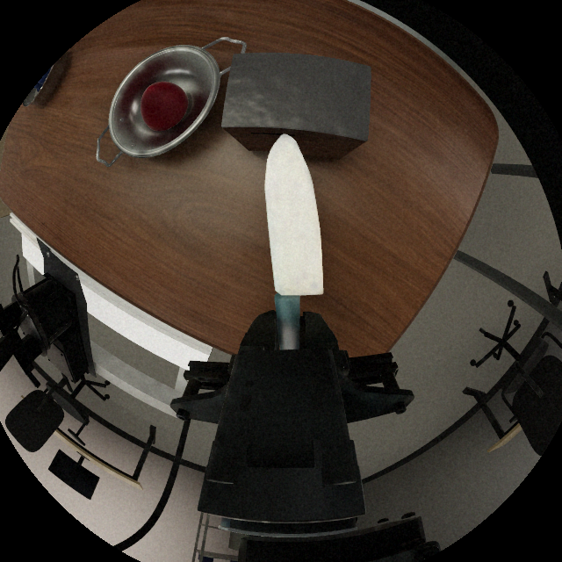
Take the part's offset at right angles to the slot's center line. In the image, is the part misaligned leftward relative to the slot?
No

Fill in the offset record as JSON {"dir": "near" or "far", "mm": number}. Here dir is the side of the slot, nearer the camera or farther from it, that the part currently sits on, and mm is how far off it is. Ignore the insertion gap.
{"dir": "near", "mm": 9.9}

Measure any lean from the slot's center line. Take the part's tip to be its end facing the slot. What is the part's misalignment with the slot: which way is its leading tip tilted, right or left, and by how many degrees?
Left, 9 degrees
